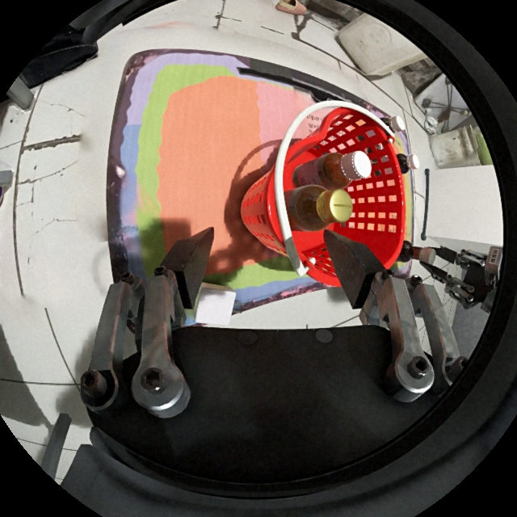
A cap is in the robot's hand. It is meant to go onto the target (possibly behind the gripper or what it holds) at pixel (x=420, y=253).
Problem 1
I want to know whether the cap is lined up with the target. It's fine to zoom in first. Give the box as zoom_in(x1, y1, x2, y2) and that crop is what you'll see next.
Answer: zoom_in(370, 210, 470, 310)
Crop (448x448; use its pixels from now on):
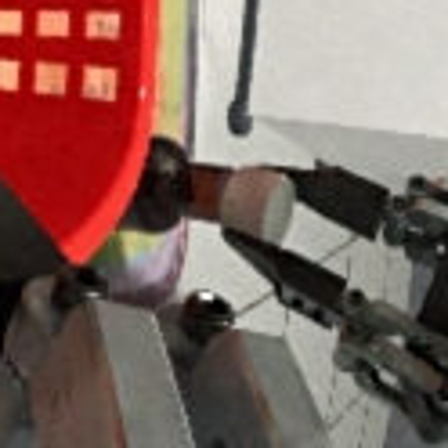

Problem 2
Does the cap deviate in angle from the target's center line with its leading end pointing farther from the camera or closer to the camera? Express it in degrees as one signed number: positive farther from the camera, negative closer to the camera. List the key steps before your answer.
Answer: If it were straight, the cap would be seen about 68° from end-on
It's seen about 65° from end-on
Its back end leans 68 - 65 = 3° closer to the camera, so its leading end points farther from the camera
=> 3
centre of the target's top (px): [227, 195]
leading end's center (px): [237, 201]
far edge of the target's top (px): [237, 197]
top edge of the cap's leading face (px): [246, 163]
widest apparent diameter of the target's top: 61 px
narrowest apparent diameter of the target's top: 21 px
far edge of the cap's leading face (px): [252, 204]
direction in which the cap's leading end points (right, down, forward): [-0.30, -0.28, 0.91]
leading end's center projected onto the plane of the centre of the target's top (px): [225, 199]
